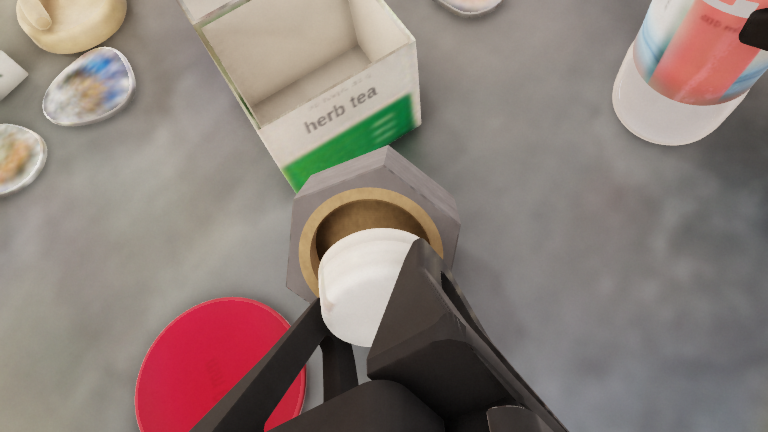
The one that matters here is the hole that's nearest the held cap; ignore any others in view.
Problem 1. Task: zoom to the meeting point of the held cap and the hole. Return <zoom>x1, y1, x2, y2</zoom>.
<zoom>310, 130, 540, 360</zoom>
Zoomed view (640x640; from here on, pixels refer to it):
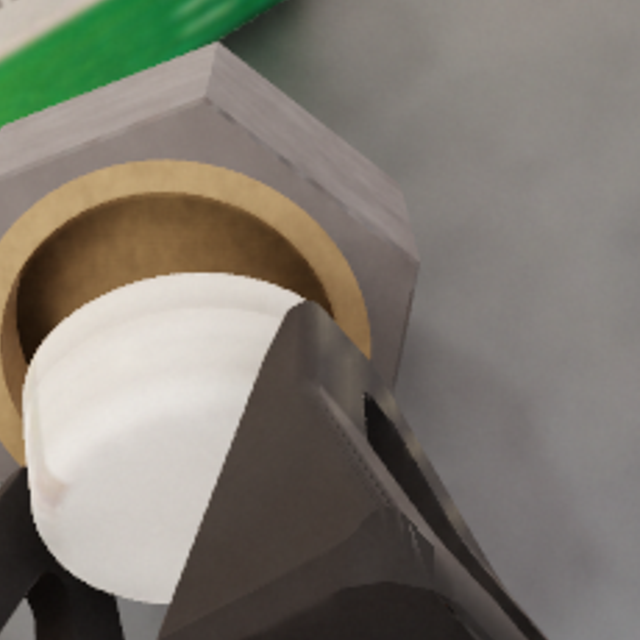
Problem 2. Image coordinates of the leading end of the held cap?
(188, 386)
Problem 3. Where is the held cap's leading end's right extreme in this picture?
(348, 390)
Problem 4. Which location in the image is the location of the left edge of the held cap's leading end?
(23, 382)
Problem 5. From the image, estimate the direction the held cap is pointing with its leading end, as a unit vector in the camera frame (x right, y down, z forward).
[-0.09, -0.66, 0.74]
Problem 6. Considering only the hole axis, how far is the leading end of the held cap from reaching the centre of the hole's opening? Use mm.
11 mm
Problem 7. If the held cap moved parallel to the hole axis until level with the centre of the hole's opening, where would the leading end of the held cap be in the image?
(193, 353)
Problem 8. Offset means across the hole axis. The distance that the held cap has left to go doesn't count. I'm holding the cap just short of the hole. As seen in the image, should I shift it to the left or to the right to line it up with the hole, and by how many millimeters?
To the left, 3 mm
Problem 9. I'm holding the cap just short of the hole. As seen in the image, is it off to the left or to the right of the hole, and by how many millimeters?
To the right, 3 mm
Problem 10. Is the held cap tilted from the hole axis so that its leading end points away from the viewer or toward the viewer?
toward
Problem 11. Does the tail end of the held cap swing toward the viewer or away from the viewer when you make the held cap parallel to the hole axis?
toward
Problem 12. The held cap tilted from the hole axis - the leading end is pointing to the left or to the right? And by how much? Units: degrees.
left, 12°
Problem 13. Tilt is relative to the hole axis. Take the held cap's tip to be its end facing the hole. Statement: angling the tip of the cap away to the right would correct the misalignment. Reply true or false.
true
